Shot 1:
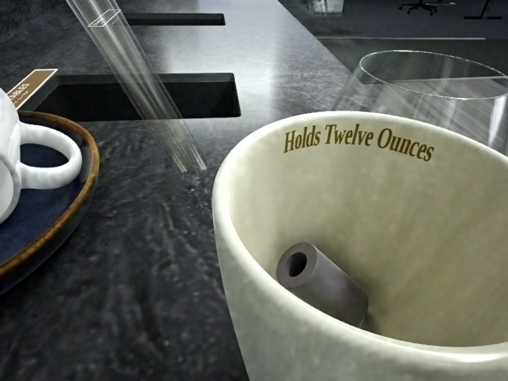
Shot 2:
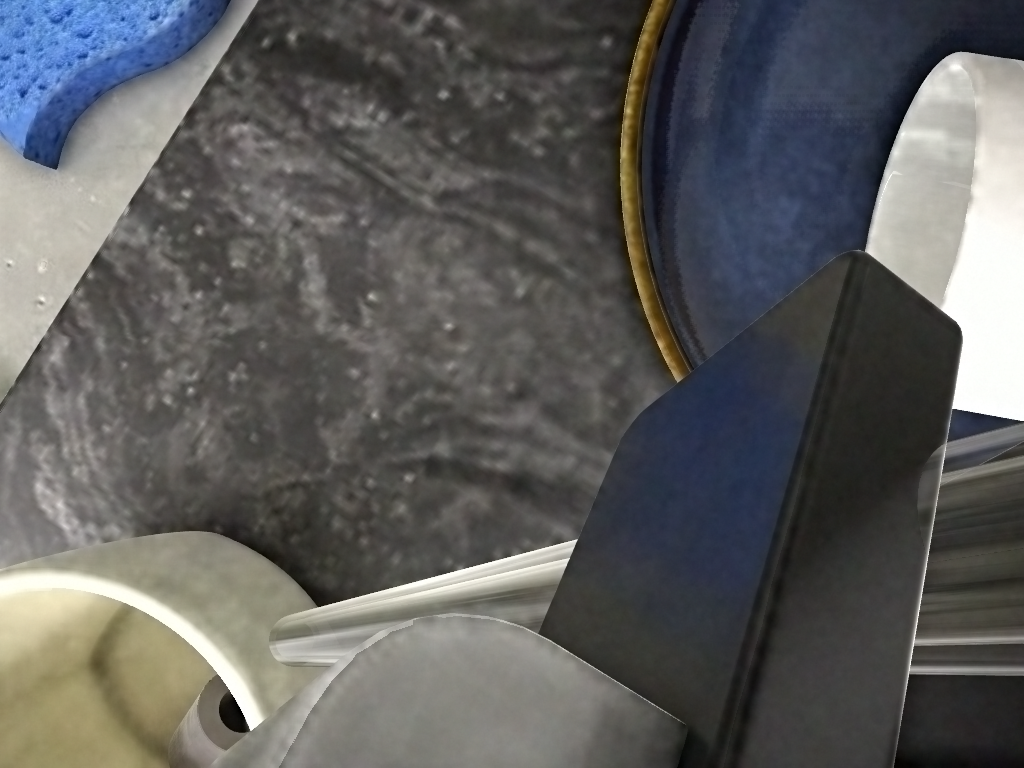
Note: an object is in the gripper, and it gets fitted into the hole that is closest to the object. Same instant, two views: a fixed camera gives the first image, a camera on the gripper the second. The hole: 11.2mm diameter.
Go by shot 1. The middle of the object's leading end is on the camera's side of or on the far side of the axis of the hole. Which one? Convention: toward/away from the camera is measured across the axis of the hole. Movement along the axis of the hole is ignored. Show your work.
Shot 1: leading end at [194, 170], hole at [295, 264]
Shot 2: leading end at [294, 640], hole at [242, 709]
Let g be the gap along the axis, d the offset away from shot 1's camera, and s the offset downward in shot 1
s ≈ -3.5 mm
In shot 1 it looks 42.6 mm out along the axis: 0.74 g + 0.67 d + 0.01 s = 42.6
In shot 2 it looks -0.3 mm across the axis (right is positive): 0.85 d - 0.52 s = -0.3
Solving: g = 59.9 mm, d = -2.5 mm
=> camera's side

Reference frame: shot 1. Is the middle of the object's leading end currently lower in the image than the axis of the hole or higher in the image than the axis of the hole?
higher

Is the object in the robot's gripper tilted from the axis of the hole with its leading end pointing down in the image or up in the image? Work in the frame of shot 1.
down

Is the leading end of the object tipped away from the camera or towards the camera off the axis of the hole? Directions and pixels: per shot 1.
away
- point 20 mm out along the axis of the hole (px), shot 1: [264, 239]
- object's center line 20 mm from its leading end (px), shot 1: [160, 115]
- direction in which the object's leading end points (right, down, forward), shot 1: [0.41, 0.78, 0.47]
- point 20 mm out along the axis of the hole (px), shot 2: [261, 684]
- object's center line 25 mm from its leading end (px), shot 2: [316, 637]
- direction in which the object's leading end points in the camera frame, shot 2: [-0.33, 0.23, 0.92]
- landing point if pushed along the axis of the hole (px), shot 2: [230, 722]
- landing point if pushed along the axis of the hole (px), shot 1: [304, 260]
